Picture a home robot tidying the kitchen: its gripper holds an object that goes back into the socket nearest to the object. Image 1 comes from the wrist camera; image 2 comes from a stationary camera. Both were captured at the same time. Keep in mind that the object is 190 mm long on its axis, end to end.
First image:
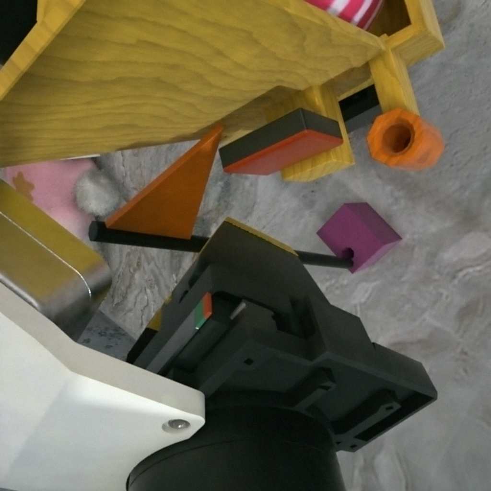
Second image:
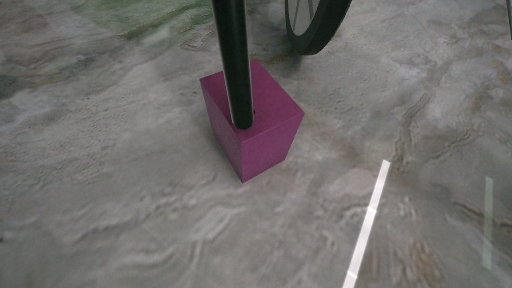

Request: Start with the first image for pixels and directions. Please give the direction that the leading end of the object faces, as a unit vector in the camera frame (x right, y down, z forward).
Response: [0.70, 0.10, 0.71]
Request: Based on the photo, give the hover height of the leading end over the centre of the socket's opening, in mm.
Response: 1.0 mm
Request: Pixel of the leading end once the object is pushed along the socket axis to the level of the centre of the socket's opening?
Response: [350, 263]
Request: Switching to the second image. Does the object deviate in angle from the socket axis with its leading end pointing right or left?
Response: Right
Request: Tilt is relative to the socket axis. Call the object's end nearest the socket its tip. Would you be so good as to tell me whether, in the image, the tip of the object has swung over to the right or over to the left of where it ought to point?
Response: It has swung 6° over to the right.
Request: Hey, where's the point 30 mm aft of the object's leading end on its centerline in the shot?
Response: [233, 46]
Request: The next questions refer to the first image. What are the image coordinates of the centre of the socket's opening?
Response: [347, 253]
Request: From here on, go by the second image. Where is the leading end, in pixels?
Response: [243, 124]
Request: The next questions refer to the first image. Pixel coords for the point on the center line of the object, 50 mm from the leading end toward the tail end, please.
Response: [309, 258]
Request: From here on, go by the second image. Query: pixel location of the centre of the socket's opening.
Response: [243, 112]
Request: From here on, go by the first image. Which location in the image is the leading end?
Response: [349, 263]
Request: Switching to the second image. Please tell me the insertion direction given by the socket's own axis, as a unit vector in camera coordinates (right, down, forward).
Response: [-0.06, 0.50, 0.86]
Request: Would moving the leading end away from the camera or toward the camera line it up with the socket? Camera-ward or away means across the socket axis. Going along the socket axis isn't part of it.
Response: Away
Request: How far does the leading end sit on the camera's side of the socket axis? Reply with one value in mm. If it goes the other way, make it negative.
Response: 7.2
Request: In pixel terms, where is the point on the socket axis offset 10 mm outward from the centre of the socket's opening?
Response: [243, 95]
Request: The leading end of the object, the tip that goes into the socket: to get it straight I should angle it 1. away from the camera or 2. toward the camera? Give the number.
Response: 1
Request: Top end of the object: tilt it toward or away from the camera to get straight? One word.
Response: toward
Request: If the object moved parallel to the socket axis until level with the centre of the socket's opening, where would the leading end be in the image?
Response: [243, 126]
